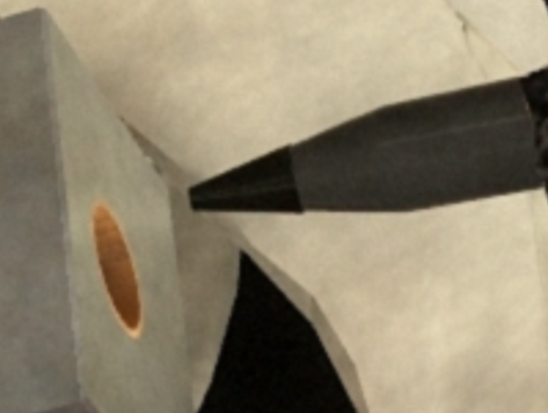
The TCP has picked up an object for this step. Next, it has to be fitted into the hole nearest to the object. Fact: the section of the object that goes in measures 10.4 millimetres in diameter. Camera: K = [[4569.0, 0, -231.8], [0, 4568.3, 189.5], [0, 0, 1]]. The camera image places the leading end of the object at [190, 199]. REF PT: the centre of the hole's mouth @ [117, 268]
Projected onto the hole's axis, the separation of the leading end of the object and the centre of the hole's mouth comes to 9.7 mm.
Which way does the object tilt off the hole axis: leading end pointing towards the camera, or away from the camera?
towards
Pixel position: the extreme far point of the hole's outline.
[131, 263]
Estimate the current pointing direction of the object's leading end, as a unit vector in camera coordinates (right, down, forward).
[-0.96, 0.19, 0.20]
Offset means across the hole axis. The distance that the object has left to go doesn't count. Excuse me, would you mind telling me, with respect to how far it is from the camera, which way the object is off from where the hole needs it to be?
Too near the camera
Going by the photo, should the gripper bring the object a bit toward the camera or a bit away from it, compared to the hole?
A bit away from the camera, 5.2 mm.
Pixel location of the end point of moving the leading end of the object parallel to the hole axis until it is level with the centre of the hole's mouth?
[91, 227]
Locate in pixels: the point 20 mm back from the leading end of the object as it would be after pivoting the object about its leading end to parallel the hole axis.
[399, 140]
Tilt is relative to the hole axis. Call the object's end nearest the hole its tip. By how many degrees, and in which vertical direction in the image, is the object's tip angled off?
5° up
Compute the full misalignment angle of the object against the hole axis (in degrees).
8
